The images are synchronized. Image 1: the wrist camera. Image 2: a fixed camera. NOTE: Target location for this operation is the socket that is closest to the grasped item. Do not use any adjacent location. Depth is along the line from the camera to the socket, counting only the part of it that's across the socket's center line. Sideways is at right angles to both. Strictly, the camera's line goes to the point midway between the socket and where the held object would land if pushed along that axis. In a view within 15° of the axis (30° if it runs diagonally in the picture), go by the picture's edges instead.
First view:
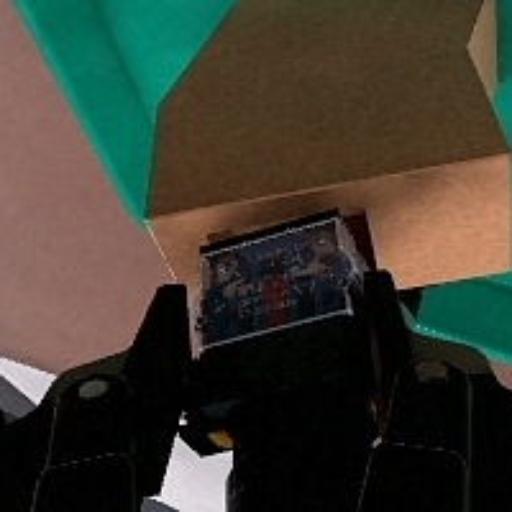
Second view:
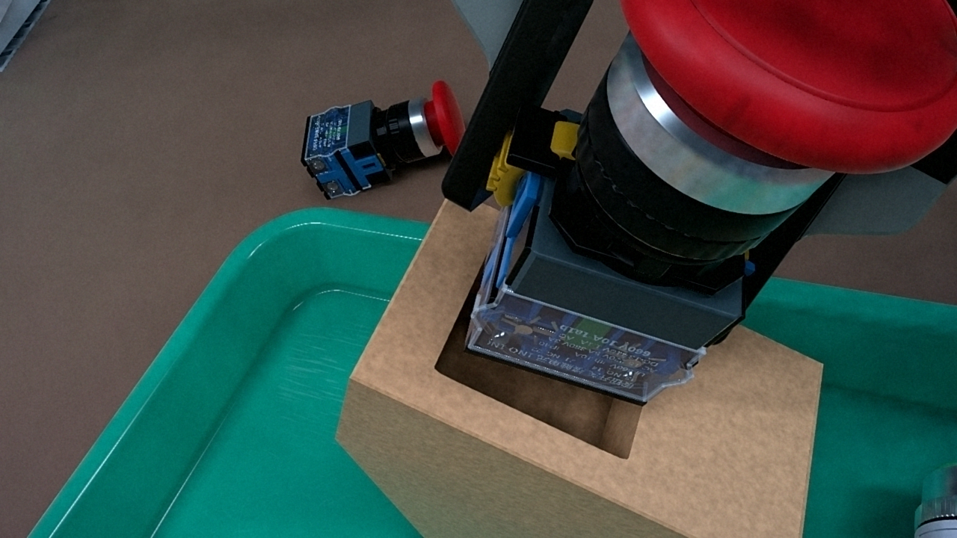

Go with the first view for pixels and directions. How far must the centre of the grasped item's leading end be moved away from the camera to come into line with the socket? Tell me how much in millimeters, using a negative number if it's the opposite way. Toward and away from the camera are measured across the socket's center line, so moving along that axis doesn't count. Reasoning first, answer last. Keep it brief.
The first view: leading end at [288, 260], socket at [296, 256]
The second view: leading end at [564, 312], socket at [555, 347]
Let g be the gap along the axis, d the offset away from the first view's camera, and s the offset to the right in the first view
s ≈ -2.0 mm
In the first view it looks 0.6 mm out along the axis: 0.83 g + 0.56 d = 0.6
In the second view it looks 6.2 mm out along the axis: 0.51 g - 0.85 d + 0.13 s = 6.2
Solving: g = 4.2 mm, d = -5.1 mm
Answer: 5.1
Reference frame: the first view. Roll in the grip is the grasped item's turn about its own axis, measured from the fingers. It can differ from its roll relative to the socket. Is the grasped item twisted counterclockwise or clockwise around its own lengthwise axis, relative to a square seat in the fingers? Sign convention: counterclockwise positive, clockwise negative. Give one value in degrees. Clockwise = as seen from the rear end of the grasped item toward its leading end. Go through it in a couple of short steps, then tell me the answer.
Across its leading end, its midline runs from [223, 277] to [355, 241]
Square in the fingers, that would run from [217, 266] to [358, 253]
So it's rolled about 16° counterclockwise
Answer: 16
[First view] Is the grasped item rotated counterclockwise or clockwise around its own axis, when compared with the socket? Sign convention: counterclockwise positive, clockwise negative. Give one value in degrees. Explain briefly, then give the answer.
Across its leading end, its midline runs from [223, 277] to [355, 241]
Matched to the socket, that would run from [219, 271] to [358, 248]
So it's rolled about 9° counterclockwise
Answer: 9
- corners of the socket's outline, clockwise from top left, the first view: [205, 234], [364, 206], [379, 277], [235, 301]
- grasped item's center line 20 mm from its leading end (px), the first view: [294, 340]
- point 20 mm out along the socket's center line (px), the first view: [302, 333]
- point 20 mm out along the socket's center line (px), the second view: [593, 300]
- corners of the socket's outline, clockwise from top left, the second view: [491, 244], [664, 326], [627, 462], [432, 370]
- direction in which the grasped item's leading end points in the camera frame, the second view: [-0.23, 0.48, 0.84]
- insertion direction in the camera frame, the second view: [-0.23, 0.48, 0.84]
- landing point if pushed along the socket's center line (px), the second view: [557, 321]
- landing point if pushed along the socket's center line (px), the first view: [287, 245]
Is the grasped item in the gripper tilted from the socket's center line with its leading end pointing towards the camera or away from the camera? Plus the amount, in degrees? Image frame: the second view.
0°
